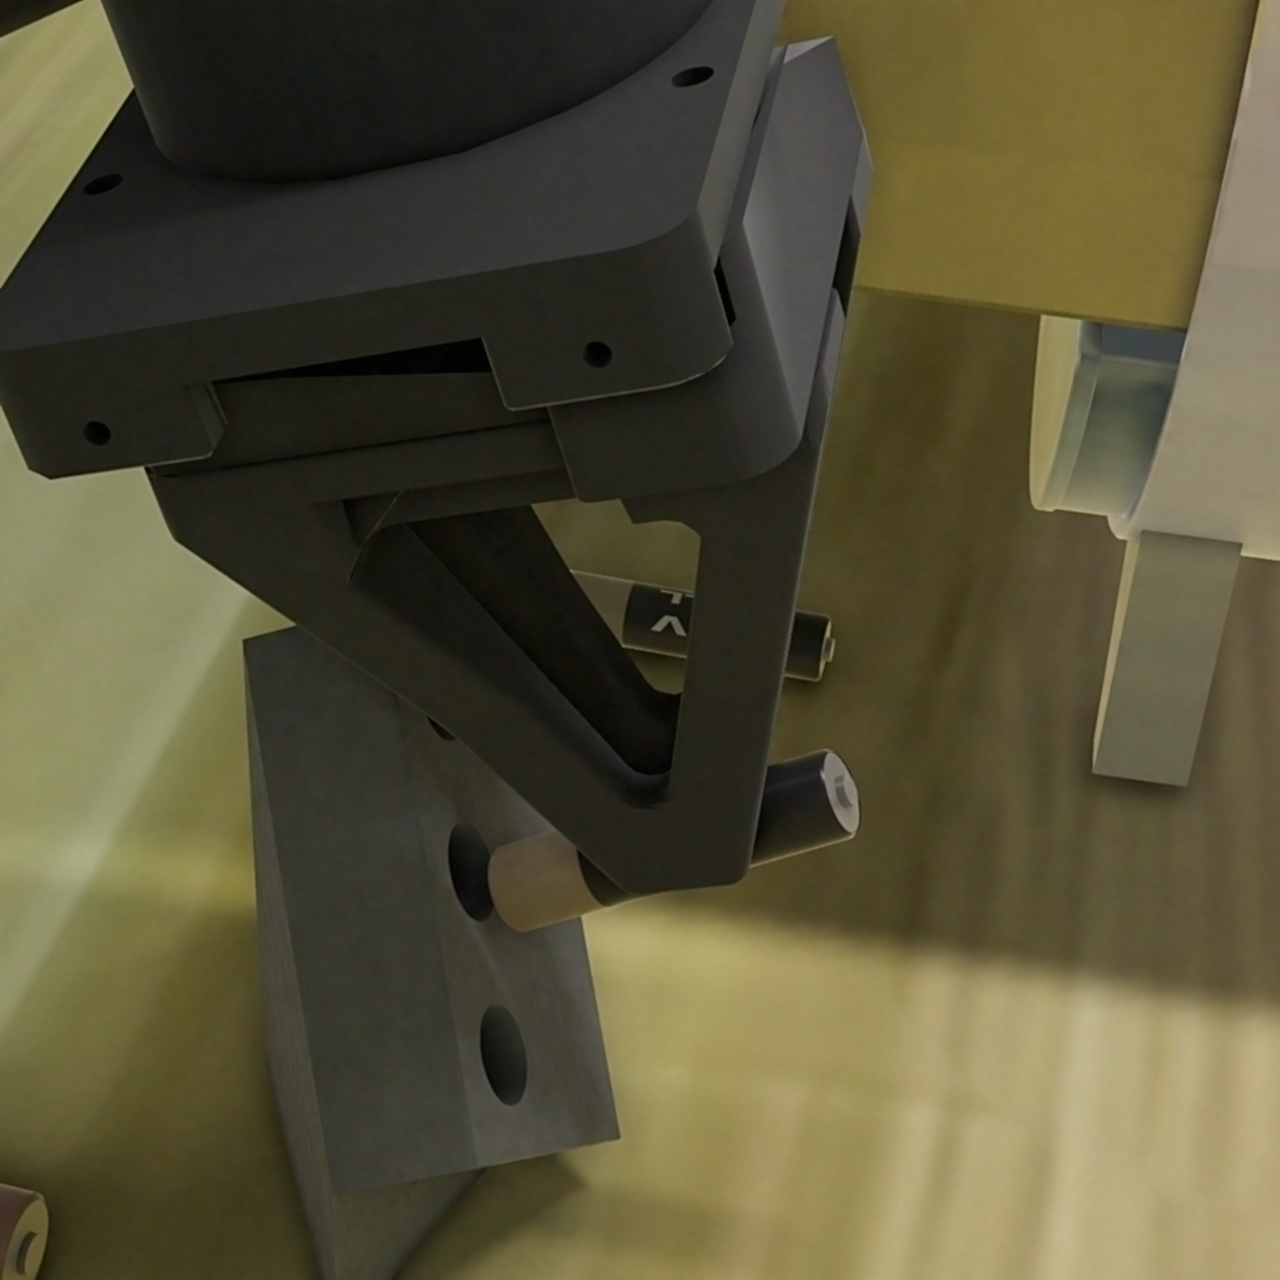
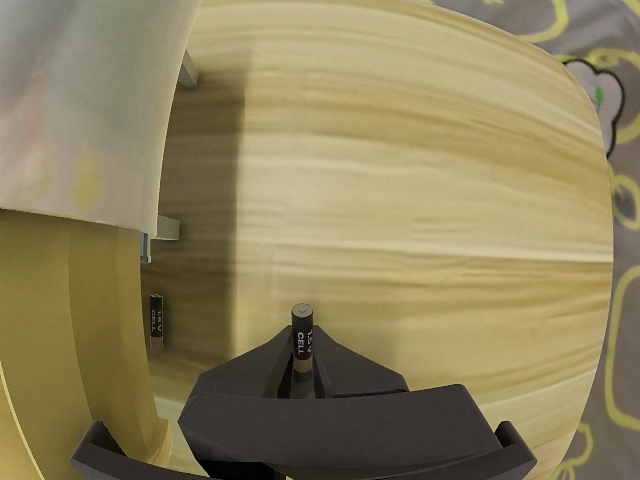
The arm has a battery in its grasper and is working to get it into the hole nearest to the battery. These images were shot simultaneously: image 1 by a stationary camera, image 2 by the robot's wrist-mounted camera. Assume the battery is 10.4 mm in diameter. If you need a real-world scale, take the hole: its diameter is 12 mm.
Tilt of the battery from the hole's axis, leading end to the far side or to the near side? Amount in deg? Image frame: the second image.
far side, 4 degrees
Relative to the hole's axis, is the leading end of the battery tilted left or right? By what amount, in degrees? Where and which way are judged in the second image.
0 degrees
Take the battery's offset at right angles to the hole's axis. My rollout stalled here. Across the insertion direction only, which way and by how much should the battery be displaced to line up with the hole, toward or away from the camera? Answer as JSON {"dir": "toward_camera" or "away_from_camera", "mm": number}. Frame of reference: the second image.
{"dir": "toward_camera", "mm": 4}
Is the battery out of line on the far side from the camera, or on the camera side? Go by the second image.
On the far side from the camera, 4 mm.
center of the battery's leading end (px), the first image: x=508, y=890
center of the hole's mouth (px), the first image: x=472, y=871
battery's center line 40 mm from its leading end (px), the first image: x=814, y=800
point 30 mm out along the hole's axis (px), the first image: x=705, y=819
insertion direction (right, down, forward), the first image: [-0.91, 0.23, 0.36]
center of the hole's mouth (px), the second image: x=302, y=374
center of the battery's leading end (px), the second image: x=302, y=365
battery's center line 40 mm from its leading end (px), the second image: x=302, y=315
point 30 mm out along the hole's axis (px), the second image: x=302, y=336
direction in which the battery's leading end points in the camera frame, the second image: [-0.04, 0.88, 0.47]
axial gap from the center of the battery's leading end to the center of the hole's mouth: 3 mm
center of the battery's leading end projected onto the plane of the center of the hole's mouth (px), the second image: x=302, y=369
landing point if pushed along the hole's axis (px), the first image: x=484, y=895
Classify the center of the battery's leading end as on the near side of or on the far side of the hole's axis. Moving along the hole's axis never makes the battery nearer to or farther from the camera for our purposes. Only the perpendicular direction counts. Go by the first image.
far side
